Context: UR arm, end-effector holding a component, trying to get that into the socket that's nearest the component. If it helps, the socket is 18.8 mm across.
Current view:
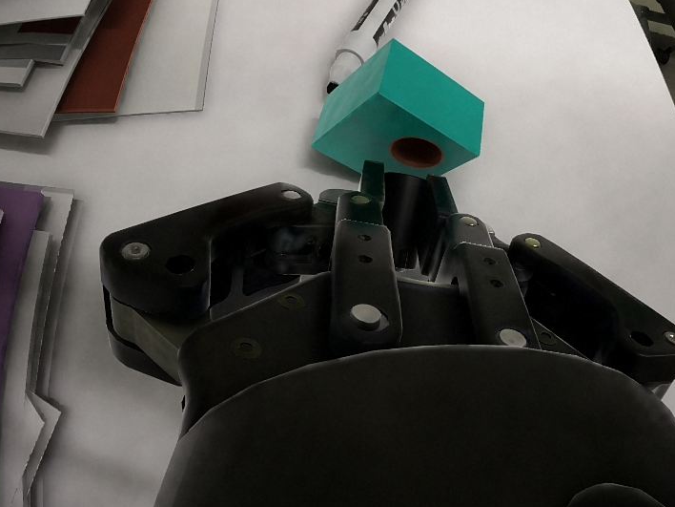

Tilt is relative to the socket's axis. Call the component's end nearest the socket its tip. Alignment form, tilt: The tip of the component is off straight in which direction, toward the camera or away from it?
The tip is off straight by 23° toward the camera.

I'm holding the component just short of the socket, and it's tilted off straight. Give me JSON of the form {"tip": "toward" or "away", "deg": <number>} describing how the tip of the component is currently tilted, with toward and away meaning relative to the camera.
{"tip": "toward", "deg": 23}

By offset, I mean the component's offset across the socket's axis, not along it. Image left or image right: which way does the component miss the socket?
Image left

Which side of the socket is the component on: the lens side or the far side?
the far side
